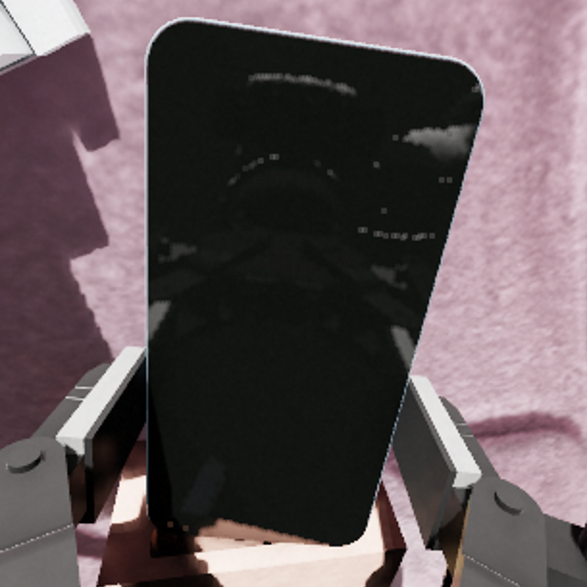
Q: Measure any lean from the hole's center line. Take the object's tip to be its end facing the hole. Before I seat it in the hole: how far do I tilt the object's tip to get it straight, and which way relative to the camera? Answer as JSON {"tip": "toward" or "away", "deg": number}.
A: {"tip": "away", "deg": 7}
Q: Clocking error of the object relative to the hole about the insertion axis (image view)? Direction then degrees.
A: CW 10 deg
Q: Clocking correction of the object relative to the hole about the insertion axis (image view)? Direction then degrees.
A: CCW 10 deg
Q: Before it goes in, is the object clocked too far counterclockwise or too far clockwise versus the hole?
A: clockwise
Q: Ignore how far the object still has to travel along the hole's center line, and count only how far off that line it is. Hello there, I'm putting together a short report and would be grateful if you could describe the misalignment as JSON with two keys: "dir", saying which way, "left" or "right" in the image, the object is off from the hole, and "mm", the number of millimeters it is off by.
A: {"dir": "left", "mm": 2.4}
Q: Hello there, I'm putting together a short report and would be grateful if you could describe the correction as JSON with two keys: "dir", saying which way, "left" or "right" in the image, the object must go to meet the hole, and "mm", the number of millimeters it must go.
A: {"dir": "right", "mm": 2.4}
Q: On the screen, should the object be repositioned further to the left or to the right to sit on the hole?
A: It should be repositioned further to the right.
